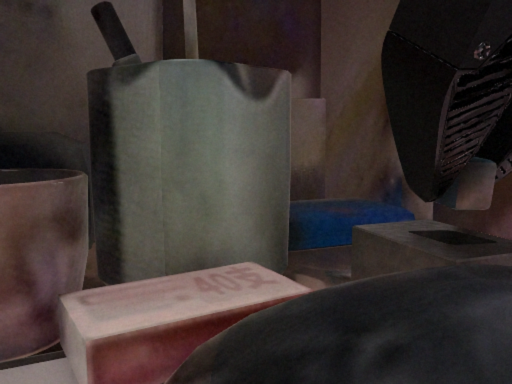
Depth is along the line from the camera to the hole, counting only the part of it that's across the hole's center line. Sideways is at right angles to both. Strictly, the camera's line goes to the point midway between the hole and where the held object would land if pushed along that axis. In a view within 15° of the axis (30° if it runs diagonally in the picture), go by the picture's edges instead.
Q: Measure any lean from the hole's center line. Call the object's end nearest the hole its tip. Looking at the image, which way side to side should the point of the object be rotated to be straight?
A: Right
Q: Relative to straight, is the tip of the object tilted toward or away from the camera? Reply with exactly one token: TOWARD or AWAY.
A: AWAY
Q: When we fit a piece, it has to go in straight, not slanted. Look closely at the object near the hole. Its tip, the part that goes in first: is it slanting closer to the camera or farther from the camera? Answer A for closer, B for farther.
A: B
